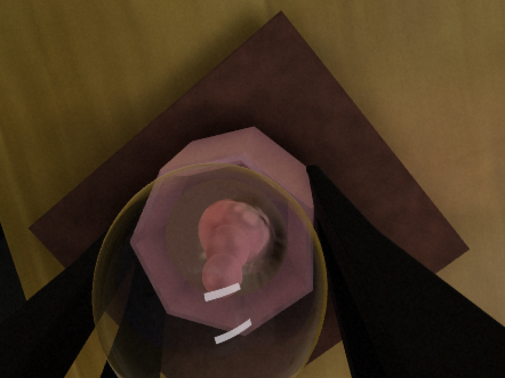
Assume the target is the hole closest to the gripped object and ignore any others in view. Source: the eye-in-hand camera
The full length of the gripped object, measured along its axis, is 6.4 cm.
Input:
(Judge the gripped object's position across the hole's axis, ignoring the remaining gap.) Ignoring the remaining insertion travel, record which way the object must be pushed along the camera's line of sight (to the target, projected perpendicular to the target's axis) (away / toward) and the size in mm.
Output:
Away, 2.4 mm
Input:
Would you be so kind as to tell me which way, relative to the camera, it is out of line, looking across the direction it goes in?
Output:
Toward the camera
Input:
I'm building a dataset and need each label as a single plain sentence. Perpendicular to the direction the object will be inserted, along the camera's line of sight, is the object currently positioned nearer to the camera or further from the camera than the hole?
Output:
It is positioned nearer to the camera.
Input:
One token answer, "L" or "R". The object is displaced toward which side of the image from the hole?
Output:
R
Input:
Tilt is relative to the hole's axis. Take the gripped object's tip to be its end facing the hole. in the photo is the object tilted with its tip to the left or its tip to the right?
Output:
right
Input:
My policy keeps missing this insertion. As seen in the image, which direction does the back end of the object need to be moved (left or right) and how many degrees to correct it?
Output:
Right, 5 degrees
